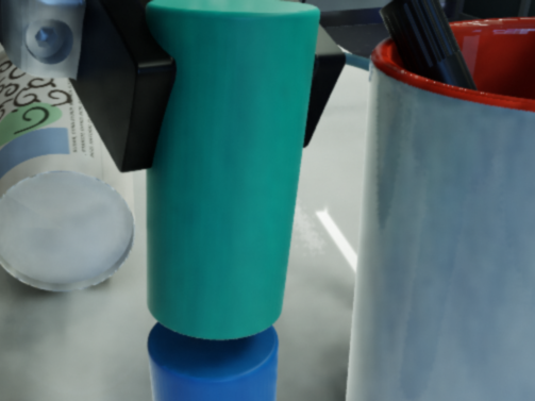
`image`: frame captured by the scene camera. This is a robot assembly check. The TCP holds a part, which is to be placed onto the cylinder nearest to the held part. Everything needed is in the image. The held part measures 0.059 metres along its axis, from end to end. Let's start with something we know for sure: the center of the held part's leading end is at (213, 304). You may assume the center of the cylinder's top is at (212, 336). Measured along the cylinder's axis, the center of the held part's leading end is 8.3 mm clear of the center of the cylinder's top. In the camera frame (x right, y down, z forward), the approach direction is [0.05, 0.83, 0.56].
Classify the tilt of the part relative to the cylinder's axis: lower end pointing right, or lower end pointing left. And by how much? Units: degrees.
4° left
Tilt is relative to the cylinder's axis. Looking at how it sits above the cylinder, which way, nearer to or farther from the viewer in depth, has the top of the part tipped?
Away from the viewer
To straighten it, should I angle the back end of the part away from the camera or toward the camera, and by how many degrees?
Toward the camera, 3 degrees
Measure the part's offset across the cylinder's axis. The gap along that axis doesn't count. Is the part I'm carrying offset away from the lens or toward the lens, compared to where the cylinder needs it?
It's offset away from the lens.
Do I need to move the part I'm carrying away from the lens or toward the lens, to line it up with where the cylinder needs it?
I need to move it toward the lens.
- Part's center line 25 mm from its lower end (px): (220, 194)
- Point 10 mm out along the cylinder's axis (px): (211, 299)
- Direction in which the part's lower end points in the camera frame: [-0.02, 0.86, 0.51]
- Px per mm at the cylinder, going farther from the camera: 2.7
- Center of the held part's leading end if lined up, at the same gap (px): (211, 305)
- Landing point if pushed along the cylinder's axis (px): (214, 334)
